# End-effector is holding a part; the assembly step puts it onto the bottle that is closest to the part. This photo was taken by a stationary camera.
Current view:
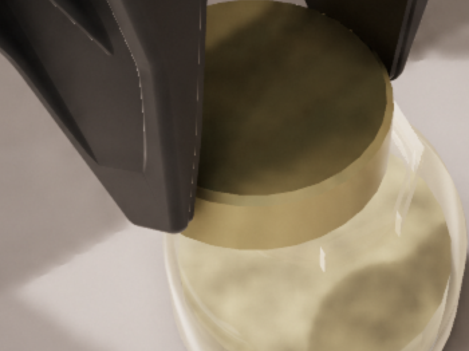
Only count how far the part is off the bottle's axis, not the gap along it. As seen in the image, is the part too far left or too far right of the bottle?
Too far left
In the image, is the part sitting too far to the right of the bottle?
No
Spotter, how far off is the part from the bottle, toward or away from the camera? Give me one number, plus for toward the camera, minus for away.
+4 mm
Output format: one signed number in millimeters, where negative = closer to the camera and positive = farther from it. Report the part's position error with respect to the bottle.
-4
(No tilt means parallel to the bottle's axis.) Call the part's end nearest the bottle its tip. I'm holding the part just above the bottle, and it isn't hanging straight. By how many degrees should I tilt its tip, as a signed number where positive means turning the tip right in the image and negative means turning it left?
1.6°
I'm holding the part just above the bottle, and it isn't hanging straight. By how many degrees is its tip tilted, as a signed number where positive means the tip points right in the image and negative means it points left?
-1.6°
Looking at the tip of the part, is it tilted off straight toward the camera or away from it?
Toward
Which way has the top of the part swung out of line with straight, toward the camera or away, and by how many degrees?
Away from the camera, 10.8°
